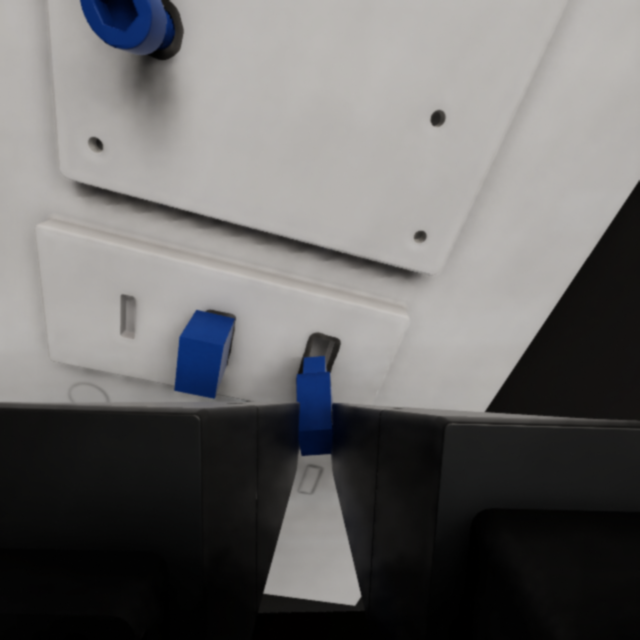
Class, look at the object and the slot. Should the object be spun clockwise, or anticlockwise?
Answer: clockwise
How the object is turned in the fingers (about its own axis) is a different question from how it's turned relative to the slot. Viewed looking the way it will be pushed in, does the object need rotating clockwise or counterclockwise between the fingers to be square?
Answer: clockwise
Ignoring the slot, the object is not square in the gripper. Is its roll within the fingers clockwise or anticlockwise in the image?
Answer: Anticlockwise
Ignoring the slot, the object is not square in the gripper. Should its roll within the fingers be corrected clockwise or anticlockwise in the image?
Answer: Clockwise
